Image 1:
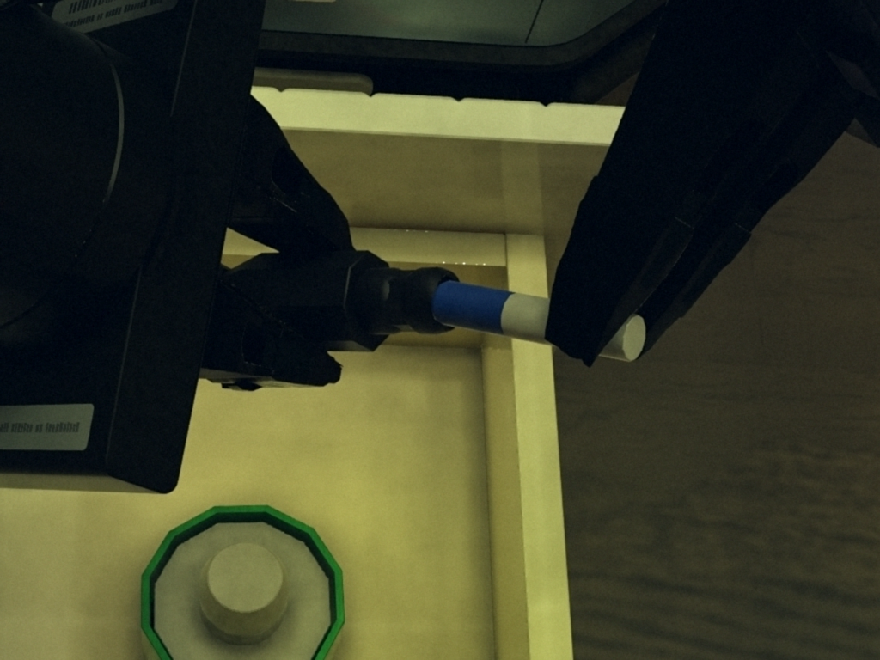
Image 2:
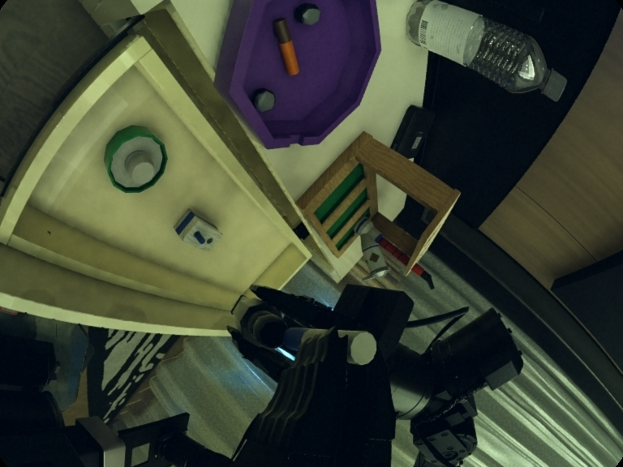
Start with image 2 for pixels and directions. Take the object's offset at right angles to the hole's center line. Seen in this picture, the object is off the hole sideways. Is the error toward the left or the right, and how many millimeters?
Toward the right, 7.0 mm
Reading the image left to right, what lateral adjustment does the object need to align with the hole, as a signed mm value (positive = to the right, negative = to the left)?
-7.0 mm
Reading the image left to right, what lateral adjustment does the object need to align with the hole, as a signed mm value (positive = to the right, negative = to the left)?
-7.0 mm
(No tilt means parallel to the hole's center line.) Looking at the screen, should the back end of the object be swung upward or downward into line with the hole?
downward
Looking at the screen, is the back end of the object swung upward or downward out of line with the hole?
upward
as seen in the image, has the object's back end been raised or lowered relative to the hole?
it's been raised.
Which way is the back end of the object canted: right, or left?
It's canted right.
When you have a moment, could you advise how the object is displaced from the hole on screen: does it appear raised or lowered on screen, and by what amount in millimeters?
Lowered, 1.7 mm
